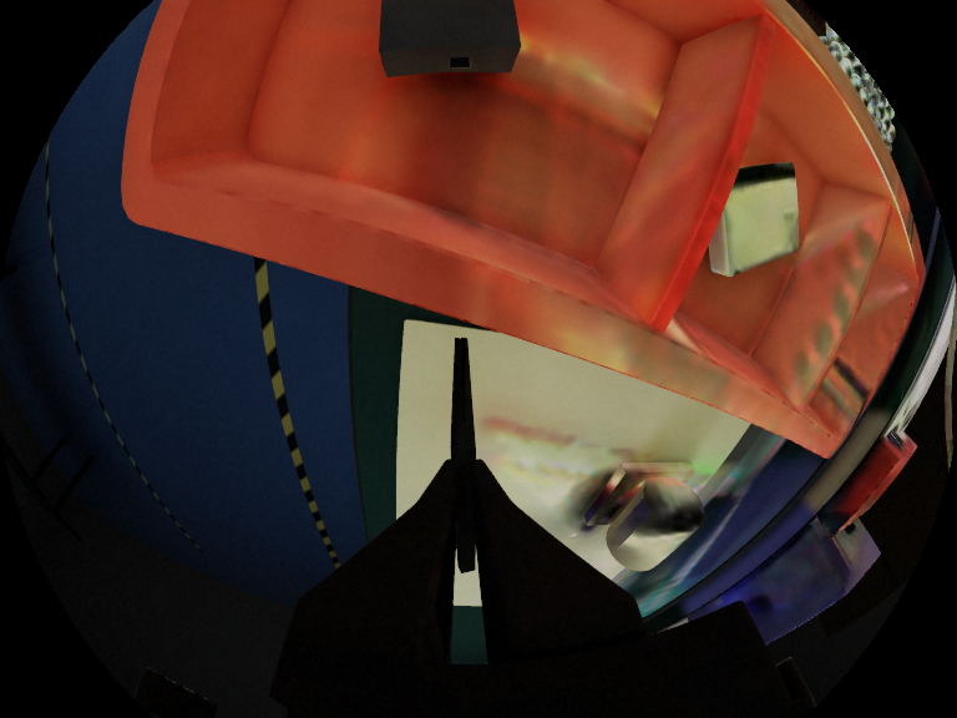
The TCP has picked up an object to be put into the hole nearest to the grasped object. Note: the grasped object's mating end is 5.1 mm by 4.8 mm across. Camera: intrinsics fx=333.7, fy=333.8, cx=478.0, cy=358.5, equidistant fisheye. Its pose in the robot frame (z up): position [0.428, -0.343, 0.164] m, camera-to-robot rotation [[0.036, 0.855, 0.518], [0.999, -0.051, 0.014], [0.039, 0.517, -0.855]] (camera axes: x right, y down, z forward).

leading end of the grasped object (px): (461, 337)
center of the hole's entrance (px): (460, 62)
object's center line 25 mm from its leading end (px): (462, 414)
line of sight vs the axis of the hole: 54°
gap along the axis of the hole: 95.3 mm
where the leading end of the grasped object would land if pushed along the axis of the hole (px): (443, 63)
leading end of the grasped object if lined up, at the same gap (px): (478, 336)
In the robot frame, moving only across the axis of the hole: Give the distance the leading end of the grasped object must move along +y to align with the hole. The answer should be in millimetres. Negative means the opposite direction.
+5.6
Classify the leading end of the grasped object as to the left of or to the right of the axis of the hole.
left
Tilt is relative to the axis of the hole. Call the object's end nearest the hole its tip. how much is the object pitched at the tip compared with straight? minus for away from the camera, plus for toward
-8°
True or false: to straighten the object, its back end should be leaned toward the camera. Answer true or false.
false
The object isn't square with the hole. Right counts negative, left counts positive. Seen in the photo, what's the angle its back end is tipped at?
4°
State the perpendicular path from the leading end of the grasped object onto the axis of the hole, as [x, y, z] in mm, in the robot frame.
[0.0, 5.6, -0.5]
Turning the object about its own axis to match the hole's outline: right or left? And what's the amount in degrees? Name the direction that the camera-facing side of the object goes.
Hard to tell from this view: somewhere between 27° left and 10° right. I'd look again from closer, or from another side.
